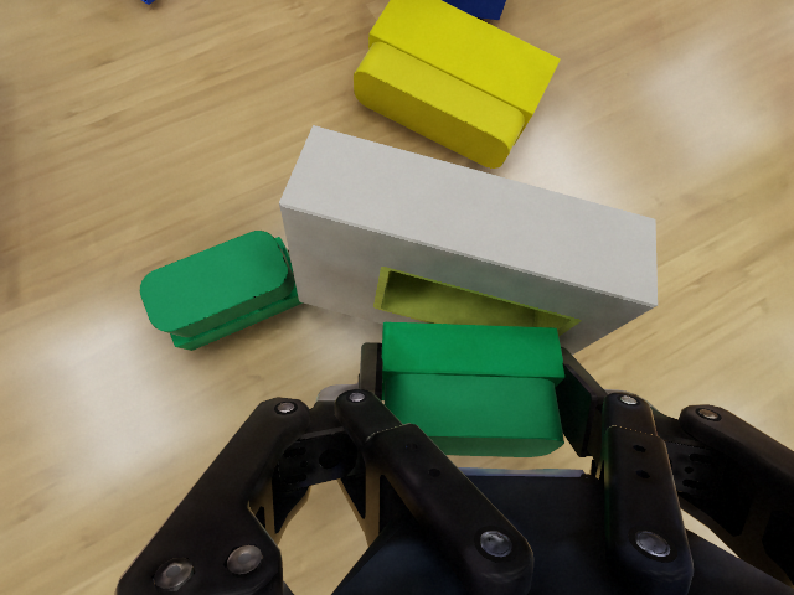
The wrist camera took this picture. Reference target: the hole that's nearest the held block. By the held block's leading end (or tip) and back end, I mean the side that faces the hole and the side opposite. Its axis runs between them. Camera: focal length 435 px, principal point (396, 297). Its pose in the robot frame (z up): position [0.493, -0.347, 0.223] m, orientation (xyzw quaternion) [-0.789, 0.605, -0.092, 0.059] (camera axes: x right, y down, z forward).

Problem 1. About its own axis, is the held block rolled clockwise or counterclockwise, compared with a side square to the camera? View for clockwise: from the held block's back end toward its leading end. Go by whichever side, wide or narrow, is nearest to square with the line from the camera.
clockwise
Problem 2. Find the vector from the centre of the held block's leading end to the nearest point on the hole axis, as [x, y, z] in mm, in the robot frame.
[0.8, 1.3, 3.6]
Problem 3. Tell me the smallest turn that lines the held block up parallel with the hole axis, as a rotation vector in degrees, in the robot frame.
[-2, -7, -11]
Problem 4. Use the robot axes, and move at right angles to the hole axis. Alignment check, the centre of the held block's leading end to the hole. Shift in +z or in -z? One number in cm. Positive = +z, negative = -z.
0.4
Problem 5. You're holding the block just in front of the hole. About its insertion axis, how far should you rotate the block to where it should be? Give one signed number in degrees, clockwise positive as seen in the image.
+6°
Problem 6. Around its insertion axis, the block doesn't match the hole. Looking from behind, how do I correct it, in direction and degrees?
Clockwise by 6°
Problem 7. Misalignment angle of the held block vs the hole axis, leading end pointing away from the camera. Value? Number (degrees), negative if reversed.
5
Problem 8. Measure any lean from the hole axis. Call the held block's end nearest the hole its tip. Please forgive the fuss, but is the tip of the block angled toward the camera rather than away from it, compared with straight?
No
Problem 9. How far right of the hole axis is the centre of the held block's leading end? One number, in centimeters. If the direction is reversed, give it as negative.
0.1
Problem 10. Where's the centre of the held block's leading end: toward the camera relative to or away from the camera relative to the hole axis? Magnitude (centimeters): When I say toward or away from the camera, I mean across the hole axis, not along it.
0.4 cm away
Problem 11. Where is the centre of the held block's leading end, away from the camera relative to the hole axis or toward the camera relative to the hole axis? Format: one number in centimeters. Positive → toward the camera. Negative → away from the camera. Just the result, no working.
-0.4
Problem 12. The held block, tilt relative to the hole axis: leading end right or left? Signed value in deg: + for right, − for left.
-13
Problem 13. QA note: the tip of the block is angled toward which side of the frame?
Left
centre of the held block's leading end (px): (463, 343)
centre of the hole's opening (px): (467, 313)
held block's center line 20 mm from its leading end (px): (466, 393)
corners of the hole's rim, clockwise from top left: (389, 270), (571, 319), (531, 349), (380, 308)
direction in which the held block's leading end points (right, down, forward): [0.02, -0.85, 0.52]
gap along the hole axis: 1.1 cm
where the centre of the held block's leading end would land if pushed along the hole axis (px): (468, 317)
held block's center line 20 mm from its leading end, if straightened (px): (454, 393)
